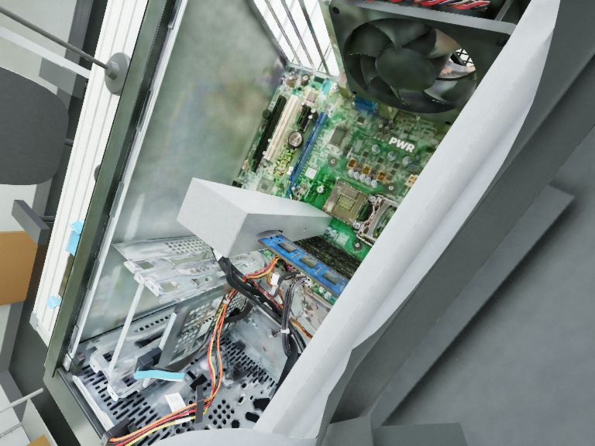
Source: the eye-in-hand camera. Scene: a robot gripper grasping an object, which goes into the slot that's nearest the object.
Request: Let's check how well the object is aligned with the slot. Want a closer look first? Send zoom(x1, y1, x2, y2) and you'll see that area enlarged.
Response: zoom(210, 180, 370, 340)
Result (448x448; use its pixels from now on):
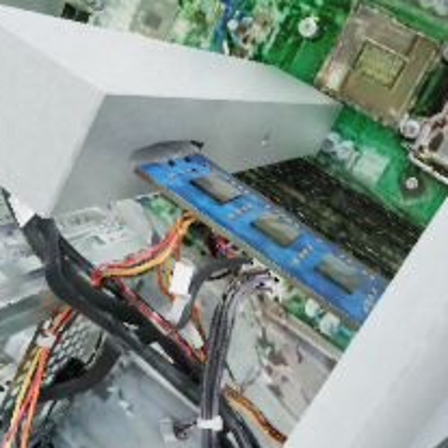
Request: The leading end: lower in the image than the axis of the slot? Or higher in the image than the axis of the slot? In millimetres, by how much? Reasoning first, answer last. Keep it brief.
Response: Leading end at (170, 161), slot at (170, 150)
Gap along the axis ≈ 1.5 mm
Pushed straight in, it lands at (165, 158)
Its miss has a component of 9.5 px toward the bottom of the picture
Scale that way ≈ 4.62 px/mm
Offset = 9.5 / 4.62 = 2.1 mm
Answer: 2.1 mm lower
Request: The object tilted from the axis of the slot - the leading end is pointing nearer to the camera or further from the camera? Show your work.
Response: If it were straight, the object would be seen about 68° from end-on
It's seen about 70° from end-on
Its rear end leans 70 - 68 = 2° further from the camera, so its leading end points nearer to the camera
Answer: nearer
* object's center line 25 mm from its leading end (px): (264, 227)
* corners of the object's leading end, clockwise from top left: (136, 166), (200, 153), (197, 157), (133, 172)
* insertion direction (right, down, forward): [-0.81, -0.49, 0.32]
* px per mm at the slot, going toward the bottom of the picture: 4.6
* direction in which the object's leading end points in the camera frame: [-0.81, -0.52, 0.27]
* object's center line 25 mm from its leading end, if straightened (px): (265, 224)
